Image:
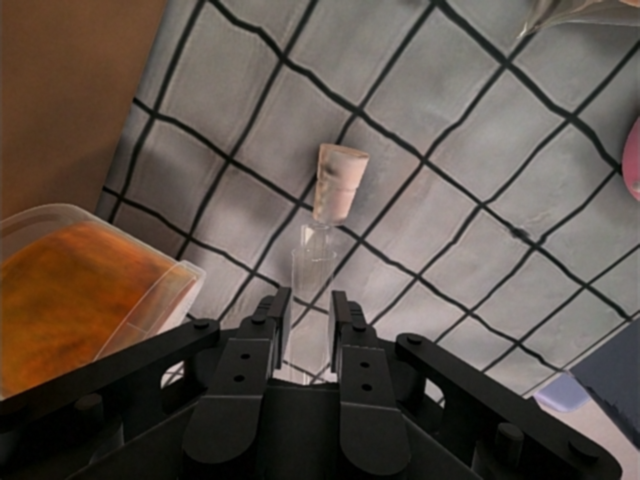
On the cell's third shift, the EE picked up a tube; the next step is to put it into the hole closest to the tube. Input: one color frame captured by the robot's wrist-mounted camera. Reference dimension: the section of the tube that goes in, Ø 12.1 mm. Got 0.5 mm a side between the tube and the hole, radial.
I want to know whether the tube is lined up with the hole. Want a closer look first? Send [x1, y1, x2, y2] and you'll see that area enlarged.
[240, 180, 390, 330]
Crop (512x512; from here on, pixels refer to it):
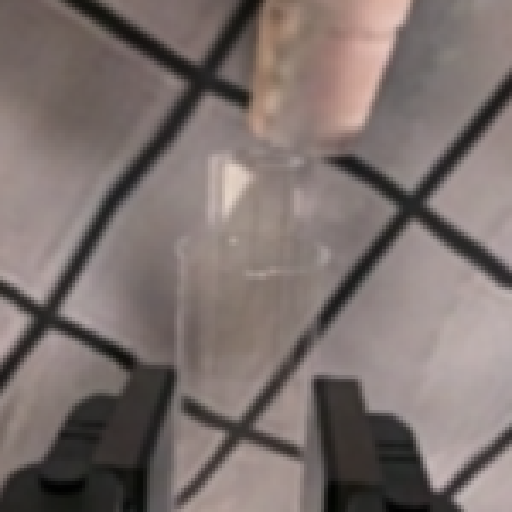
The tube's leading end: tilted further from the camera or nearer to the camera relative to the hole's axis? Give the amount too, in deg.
further, 11°
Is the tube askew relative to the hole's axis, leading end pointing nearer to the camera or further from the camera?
further
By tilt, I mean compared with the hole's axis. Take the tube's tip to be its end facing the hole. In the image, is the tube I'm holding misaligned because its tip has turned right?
No
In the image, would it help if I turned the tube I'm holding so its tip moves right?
Yes
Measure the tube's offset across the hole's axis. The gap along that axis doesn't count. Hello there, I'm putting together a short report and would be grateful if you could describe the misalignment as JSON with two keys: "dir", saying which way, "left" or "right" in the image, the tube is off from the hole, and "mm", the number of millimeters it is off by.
{"dir": "left", "mm": 5}
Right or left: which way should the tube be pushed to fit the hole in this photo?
It should be pushed to the right.
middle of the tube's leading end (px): (258, 158)
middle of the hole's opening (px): (301, 135)
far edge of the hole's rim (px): (304, 119)
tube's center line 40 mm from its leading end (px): (242, 437)
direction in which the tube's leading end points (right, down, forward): [0.06, -0.98, -0.21]
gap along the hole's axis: 4 mm
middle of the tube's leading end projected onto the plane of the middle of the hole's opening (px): (264, 133)
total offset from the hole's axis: 6 mm
